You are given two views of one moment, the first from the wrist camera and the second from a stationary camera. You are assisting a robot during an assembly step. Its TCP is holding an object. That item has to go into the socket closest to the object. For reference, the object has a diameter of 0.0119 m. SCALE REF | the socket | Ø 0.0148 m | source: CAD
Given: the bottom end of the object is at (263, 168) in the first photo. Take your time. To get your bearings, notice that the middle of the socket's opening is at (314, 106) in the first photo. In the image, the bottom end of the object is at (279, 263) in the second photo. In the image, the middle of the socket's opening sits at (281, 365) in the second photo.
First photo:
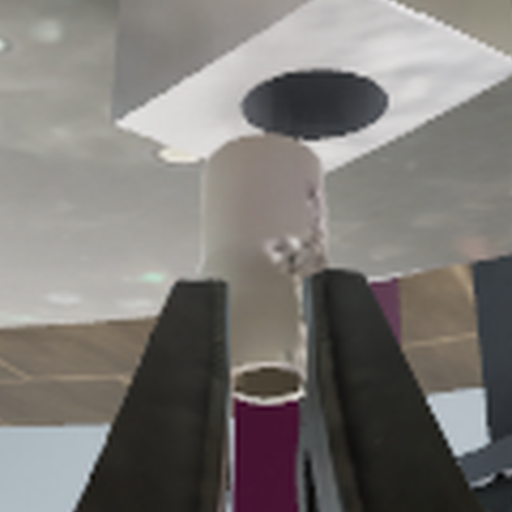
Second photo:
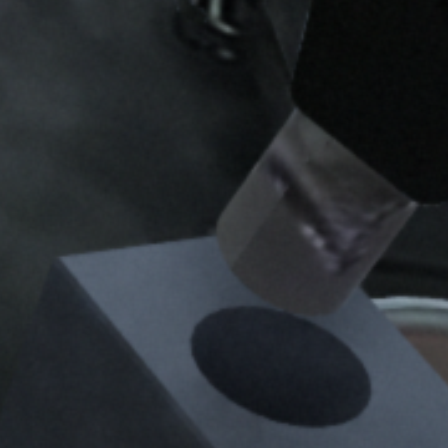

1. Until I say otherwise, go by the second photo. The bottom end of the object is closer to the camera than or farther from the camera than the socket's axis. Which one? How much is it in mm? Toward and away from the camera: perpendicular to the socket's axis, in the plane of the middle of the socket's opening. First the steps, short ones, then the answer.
The second photo: leading end at (279, 263), socket at (281, 365)
The first photo: leading end at (263, 168), socket at (314, 106)
Let g be the gap along the axis, d the offset away from the second photo's camera, and s the offset to the right in the second photo
s ≈ -2.9 mm
In the second photo it looks 7.5 mm out along the axis: 0.83 g + 0.56 d = 7.5
In the first photo it looks -5.4 mm across the axis (right is positive): -1.0 d = -5.4
Solving: g = 5.4 mm, d = 5.4 mm
Answer: Farther, 5.4 mm
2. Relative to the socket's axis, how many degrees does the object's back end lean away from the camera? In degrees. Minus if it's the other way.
-1
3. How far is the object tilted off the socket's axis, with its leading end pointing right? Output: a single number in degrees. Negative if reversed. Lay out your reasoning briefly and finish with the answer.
Leading end at (279, 263)
10 mm back along its center line: (342, 176)
If it were straight, that would be at (317, 162)
The difference has a component of 28.4 px right
At about 12.94 px/mm, that's 28.4 / 12.94 = 2.2 mm
Its back end leans asin(2.2 / 10) = 13° that way, so its leading end points left
Answer: -13
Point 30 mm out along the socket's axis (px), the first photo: (325, 392)
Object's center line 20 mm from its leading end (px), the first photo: (266, 336)
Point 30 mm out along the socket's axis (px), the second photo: (399, 54)
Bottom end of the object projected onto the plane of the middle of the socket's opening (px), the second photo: (259, 316)
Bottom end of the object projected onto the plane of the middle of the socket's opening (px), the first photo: (262, 122)
